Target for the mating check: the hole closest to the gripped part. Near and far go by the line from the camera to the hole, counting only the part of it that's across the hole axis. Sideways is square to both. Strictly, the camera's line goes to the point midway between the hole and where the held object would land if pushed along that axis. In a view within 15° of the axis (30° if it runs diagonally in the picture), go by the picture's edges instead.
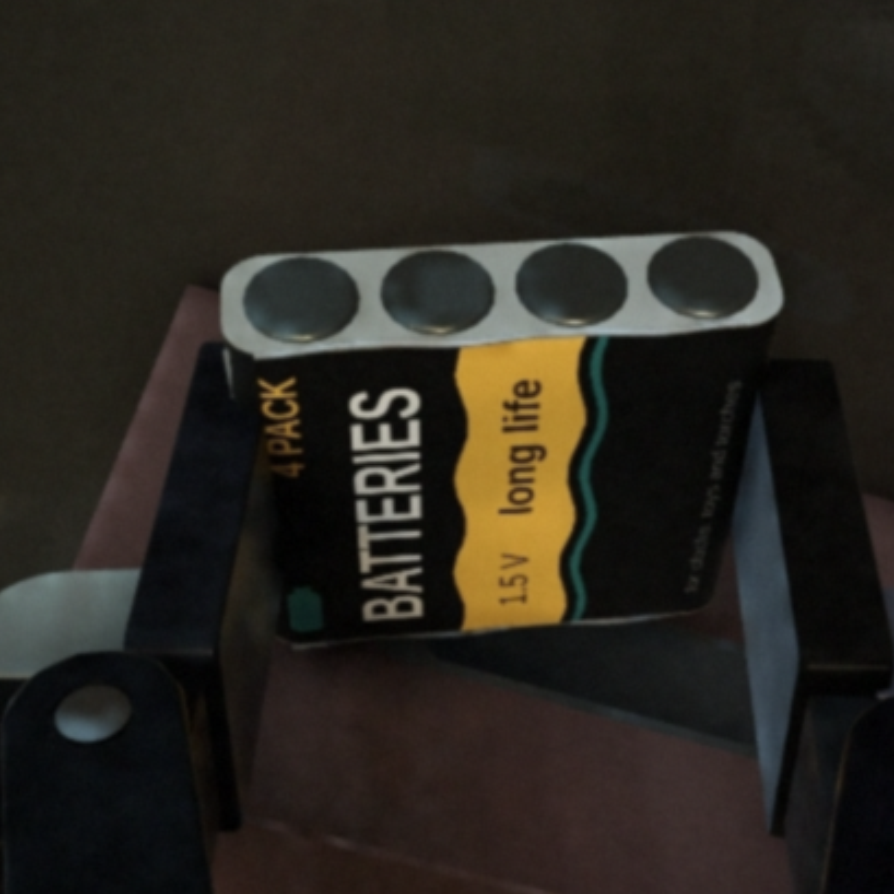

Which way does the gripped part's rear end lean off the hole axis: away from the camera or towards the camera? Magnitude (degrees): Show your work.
Leading end at (493, 589)
30 mm back along its center line: (501, 392)
If it were straight, that would be at (592, 381)
The difference has a component of 42.6 px towards the camera
At about 7.5 px/mm, that's 42.6 / 7.5 = 5.7 mm
Its rear end leans asin(5.7 / 30) = 11° that way, so its leading end points away from the camera
Answer: towards, 11°
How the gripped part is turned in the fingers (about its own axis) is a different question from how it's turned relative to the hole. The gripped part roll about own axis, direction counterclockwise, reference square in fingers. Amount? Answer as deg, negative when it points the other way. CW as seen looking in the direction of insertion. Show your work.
Across its leading end, its midline runs from (265, 607) to (712, 572)
Square in the fingers, that would run from (266, 583) to (716, 595)
So it's rolled about 7° counterclockwise
Answer: 7
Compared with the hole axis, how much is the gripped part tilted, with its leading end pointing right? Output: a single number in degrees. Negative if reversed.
12
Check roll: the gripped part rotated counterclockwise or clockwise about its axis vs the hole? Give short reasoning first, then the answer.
Across its leading end, its midline runs from (265, 607) to (712, 572)
Matched to the hole, that would run from (270, 562) to (716, 617)
So it's rolled about 14° counterclockwise
Answer: counterclockwise
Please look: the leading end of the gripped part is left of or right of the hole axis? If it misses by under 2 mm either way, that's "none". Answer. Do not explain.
left
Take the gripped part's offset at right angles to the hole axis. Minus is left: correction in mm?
16.1 mm
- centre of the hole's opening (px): (629, 666)
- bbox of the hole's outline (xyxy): [413, 564, 830, 768]
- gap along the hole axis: 7.2 mm
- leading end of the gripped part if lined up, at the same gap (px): (654, 625)
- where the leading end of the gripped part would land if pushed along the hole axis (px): (472, 632)
